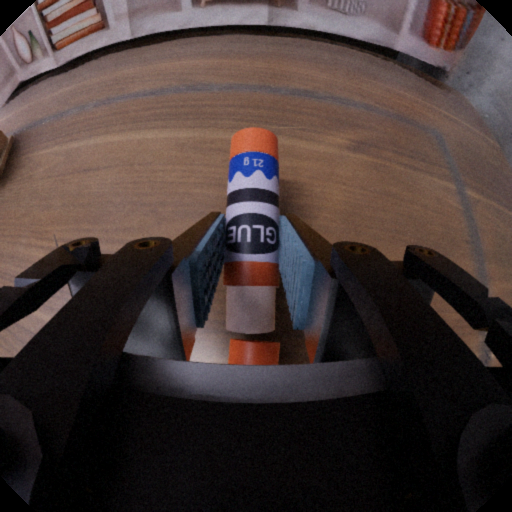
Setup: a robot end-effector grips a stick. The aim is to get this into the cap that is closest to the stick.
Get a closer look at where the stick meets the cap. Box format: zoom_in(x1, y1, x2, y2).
zoom_in(140, 110, 410, 380)
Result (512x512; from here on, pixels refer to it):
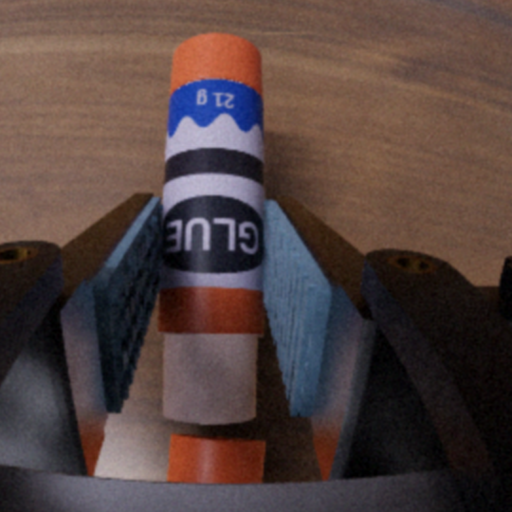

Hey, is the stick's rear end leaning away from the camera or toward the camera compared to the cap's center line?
toward

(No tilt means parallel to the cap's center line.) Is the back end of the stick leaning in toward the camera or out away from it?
toward

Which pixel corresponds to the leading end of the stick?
(209, 415)

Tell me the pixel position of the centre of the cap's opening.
(218, 438)

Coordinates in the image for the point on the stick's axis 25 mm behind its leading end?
(211, 314)

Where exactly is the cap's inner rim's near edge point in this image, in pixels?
(218, 439)

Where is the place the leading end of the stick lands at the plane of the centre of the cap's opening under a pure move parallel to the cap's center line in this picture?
(206, 438)
